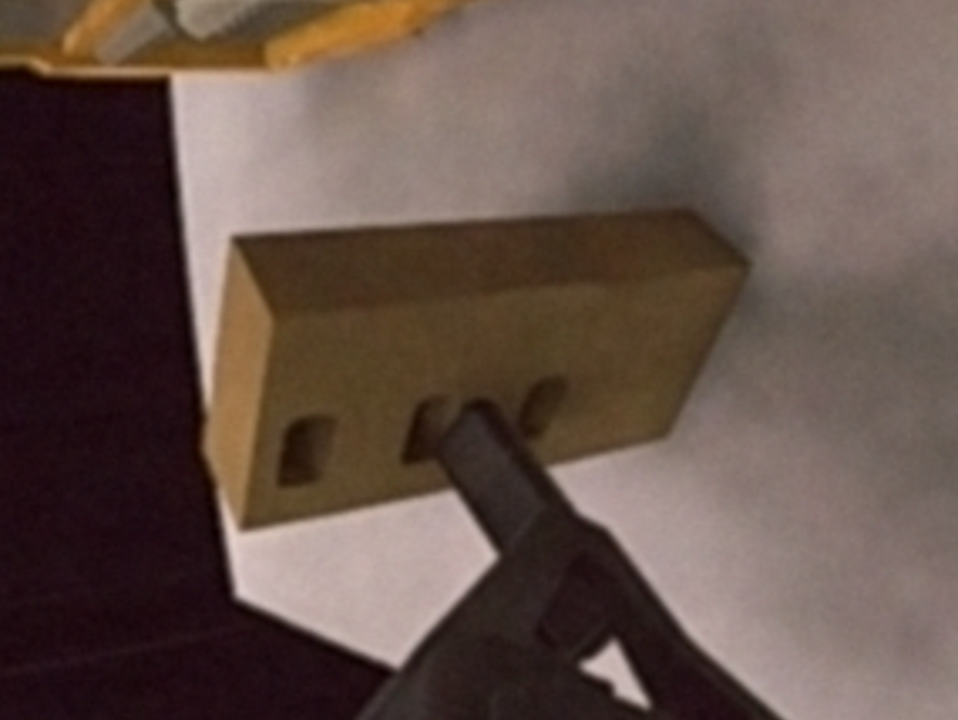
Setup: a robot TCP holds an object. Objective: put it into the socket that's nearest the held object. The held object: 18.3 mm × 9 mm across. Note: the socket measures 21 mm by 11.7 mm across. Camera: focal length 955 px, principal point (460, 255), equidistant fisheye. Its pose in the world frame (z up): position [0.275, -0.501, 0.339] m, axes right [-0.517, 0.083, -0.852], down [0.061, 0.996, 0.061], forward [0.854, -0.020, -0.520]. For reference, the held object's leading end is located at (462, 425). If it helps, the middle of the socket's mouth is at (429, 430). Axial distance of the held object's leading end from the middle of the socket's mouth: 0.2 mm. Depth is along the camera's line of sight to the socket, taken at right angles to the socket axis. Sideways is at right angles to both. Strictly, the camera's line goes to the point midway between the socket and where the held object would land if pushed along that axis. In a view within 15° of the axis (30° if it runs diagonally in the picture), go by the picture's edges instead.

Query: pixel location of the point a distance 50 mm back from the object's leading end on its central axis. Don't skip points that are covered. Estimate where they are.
(585, 602)
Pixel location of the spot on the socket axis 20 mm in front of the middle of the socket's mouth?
(473, 498)
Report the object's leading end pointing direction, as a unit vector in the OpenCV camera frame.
[-0.46, -0.57, 0.68]
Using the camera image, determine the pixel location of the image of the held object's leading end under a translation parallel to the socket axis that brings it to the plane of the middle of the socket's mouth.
(461, 424)
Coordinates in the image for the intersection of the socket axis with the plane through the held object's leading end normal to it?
(430, 431)
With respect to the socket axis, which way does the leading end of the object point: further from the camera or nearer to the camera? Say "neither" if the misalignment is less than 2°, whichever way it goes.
neither
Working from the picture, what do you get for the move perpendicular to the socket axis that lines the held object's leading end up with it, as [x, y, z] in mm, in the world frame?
[0.1, 0.1, 7.8]
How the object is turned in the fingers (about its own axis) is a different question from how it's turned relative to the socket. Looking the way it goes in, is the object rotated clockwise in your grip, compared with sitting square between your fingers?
Yes
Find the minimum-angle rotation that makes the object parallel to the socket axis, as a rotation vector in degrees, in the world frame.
[0, 0, 0]
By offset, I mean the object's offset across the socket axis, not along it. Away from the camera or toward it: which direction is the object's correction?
Toward the camera.
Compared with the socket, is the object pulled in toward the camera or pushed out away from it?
Pushed out
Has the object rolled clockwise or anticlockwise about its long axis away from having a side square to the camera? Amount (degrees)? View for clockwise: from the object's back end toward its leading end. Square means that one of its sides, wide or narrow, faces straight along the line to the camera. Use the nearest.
anticlockwise, 26.9°
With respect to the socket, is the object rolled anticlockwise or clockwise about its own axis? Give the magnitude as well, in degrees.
clockwise, 25.6°
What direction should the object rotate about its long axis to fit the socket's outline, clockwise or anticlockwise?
anticlockwise
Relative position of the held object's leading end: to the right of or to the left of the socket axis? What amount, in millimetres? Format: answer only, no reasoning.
right, 6 mm
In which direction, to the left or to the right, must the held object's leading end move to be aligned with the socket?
left
